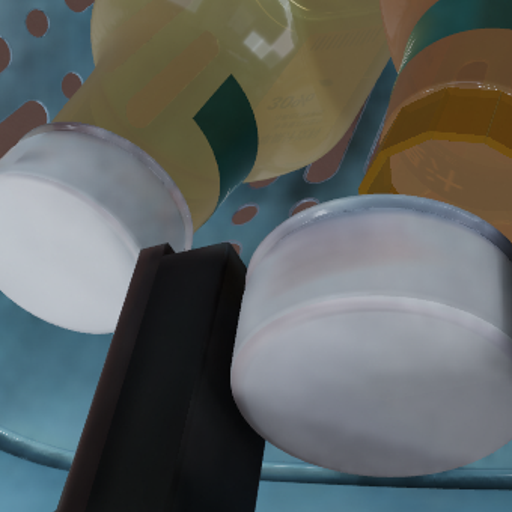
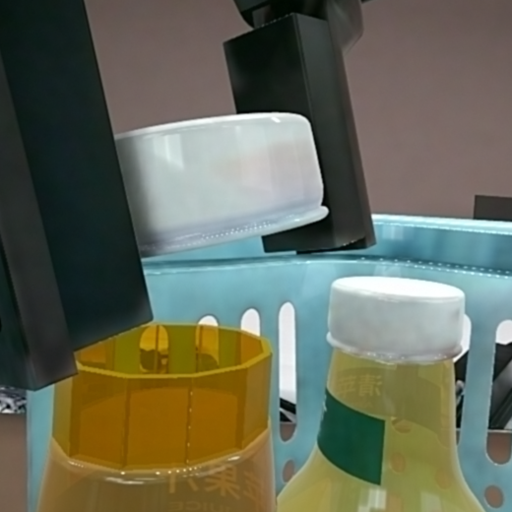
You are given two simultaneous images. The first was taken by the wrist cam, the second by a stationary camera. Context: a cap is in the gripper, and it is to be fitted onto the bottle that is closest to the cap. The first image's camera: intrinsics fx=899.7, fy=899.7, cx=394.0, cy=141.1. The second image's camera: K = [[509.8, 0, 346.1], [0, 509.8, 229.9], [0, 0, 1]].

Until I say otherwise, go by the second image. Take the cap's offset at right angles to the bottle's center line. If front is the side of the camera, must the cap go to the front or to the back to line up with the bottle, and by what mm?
To the front, 2.0 mm.
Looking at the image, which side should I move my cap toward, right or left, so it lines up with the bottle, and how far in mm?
Left, 6.1 mm
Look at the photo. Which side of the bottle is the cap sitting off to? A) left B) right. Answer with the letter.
B
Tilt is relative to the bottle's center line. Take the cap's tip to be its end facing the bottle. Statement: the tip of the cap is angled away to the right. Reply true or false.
true
